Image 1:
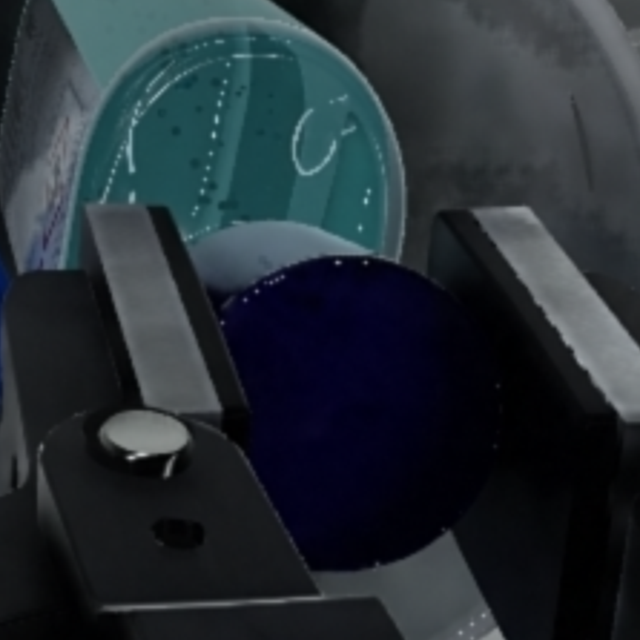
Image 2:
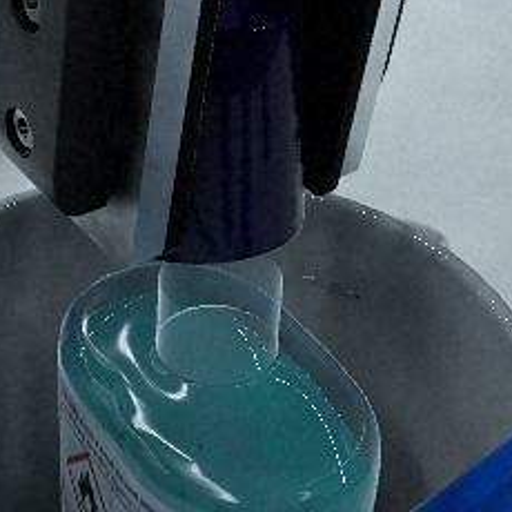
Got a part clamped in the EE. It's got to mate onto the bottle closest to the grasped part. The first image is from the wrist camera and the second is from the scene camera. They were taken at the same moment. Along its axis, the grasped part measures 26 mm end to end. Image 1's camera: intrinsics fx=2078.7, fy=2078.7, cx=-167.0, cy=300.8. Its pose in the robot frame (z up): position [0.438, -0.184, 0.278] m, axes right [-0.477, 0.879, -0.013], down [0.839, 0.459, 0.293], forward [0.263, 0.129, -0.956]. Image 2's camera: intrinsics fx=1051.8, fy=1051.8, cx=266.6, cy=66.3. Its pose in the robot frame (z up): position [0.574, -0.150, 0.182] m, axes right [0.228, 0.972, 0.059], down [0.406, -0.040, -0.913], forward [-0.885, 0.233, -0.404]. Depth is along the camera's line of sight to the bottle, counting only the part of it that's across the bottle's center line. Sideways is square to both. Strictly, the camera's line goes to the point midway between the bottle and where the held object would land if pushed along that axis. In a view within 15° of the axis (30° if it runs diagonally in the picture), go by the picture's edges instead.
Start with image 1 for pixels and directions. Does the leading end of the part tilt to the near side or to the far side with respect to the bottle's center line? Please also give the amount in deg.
7° to the far side

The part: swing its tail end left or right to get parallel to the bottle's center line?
left

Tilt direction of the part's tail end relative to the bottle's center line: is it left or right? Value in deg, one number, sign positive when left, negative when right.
-5

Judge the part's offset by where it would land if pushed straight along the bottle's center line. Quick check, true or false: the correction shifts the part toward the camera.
False
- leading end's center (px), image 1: (267, 354)
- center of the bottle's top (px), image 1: (240, 313)
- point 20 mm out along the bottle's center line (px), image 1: (283, 387)
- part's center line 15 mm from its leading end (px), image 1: (307, 387)
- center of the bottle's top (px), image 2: (220, 343)
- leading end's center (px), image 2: (210, 221)
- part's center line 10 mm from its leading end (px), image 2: (206, 143)
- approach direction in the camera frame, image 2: [-0.06, 0.91, 0.40]
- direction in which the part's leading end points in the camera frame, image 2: [0.03, 0.96, 0.29]
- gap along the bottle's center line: 17.1 mm
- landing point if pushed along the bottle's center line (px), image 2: (205, 338)
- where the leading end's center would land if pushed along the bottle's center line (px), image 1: (232, 294)

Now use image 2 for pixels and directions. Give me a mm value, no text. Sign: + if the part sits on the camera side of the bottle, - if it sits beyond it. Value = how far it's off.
-0.8

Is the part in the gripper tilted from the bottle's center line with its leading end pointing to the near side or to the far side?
near side

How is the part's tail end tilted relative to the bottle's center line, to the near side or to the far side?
far side
